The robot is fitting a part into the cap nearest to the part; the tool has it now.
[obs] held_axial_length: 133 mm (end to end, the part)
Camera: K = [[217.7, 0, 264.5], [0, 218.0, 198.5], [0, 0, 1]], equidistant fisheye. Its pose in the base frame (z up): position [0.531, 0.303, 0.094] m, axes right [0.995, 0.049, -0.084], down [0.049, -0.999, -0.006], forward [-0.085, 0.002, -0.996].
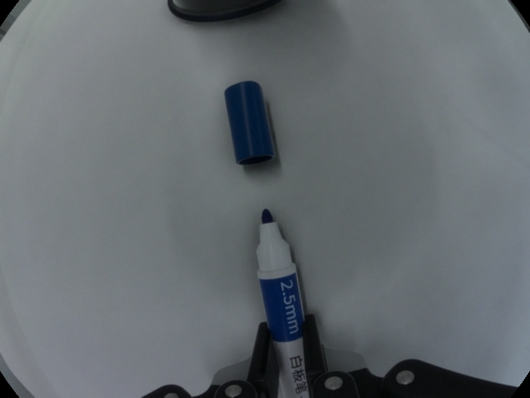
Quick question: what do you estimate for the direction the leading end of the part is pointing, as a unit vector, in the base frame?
[-0.24, 0.96, -0.13]
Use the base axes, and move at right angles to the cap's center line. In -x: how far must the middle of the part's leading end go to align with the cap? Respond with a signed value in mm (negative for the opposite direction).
0
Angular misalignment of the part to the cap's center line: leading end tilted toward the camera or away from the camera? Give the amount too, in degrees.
away, 7°
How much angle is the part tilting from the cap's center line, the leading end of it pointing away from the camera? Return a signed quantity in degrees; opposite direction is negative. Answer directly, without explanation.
7
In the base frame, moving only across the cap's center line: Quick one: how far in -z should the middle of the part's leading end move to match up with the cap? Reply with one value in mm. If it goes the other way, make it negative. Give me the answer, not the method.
-2
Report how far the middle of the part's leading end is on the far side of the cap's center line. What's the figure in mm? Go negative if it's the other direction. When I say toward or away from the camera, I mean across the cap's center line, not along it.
2
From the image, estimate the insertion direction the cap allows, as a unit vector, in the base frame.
[-0.23, 0.97, 0.00]
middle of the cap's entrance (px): (255, 160)
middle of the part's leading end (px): (265, 208)
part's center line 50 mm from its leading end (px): (286, 324)
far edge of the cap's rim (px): (256, 163)
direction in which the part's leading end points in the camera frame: [-0.18, -0.97, 0.15]
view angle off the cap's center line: 79°
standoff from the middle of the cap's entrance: 20 mm
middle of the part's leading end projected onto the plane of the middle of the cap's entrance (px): (256, 161)
